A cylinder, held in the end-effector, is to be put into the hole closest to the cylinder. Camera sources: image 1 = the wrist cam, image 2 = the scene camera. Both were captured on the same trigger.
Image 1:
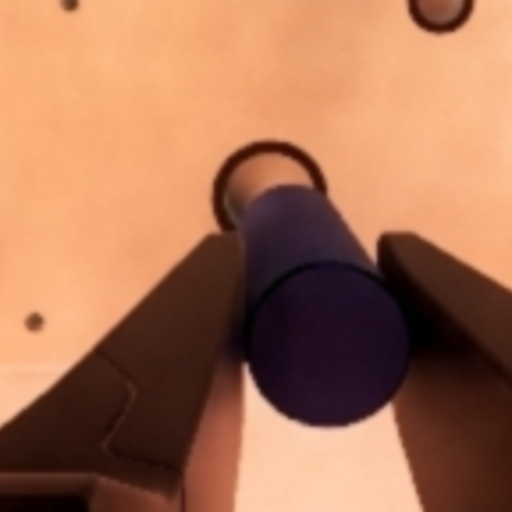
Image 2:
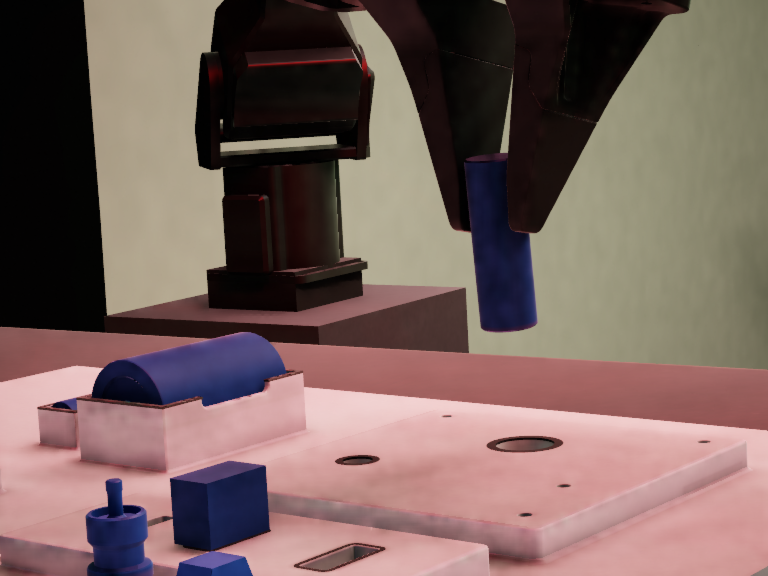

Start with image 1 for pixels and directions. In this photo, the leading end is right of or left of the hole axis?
right

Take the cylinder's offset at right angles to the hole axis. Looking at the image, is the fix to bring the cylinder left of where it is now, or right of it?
The fix is to bring it left.

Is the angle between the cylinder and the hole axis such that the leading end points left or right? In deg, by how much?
0.5° left

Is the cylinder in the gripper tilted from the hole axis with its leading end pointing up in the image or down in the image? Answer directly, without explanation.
down

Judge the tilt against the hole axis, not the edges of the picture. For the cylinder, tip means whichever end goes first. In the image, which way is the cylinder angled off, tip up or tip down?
Tip down

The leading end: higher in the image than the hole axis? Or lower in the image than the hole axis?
higher

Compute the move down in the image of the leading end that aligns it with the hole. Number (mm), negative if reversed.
2.7

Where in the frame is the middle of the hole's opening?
[270, 198]

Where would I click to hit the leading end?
[291, 237]

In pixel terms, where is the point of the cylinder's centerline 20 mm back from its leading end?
[302, 271]

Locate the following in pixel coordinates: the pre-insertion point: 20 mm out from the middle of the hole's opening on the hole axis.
[275, 227]

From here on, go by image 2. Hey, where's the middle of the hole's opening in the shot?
[524, 443]

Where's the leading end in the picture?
[509, 326]

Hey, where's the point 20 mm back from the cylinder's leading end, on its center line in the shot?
[502, 257]

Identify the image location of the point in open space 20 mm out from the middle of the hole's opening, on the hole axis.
[521, 375]

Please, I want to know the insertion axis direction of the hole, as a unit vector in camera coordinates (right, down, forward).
[0.05, 0.99, 0.13]

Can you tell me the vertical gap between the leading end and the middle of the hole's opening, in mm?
34.7

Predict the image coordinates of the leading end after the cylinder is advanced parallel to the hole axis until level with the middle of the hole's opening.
[514, 445]

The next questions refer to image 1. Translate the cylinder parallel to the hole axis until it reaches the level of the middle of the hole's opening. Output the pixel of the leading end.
[278, 183]

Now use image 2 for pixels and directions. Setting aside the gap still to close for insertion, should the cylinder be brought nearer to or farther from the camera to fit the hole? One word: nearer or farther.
farther

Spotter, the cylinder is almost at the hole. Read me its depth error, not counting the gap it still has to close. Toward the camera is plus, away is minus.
+1.3 mm
